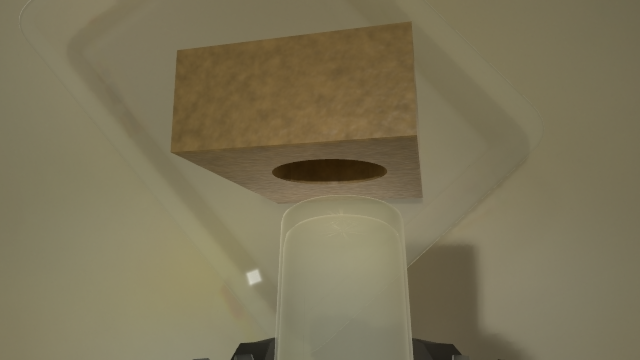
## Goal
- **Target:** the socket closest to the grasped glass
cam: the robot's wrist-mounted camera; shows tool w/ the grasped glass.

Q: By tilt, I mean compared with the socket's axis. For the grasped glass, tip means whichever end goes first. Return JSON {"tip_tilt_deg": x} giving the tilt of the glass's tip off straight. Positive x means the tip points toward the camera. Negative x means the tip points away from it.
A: {"tip_tilt_deg": -14}

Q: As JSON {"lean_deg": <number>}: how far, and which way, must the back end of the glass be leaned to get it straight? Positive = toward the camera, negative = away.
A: {"lean_deg": -14}

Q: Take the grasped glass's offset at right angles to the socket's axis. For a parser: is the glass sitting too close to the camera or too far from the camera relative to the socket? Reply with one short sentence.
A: It is too close to the camera.

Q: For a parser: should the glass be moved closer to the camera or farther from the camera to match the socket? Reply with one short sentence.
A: It should be moved farther from the camera.

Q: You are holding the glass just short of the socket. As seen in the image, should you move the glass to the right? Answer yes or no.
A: No

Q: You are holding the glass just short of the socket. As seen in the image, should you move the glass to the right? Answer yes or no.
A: No

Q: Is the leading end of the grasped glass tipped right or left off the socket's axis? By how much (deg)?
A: 0 degrees

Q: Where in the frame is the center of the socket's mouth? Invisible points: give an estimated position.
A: [329, 173]

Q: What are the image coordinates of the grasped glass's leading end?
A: [341, 216]

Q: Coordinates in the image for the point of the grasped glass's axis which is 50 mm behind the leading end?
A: [342, 315]

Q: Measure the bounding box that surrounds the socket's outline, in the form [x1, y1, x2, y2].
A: [271, 159, 387, 184]

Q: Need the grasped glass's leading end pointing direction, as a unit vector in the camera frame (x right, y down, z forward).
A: [0.01, -0.90, 0.44]

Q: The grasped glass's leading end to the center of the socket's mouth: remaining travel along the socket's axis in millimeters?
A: 28.2 mm

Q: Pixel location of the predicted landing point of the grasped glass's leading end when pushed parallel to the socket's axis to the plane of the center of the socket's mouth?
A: [341, 163]
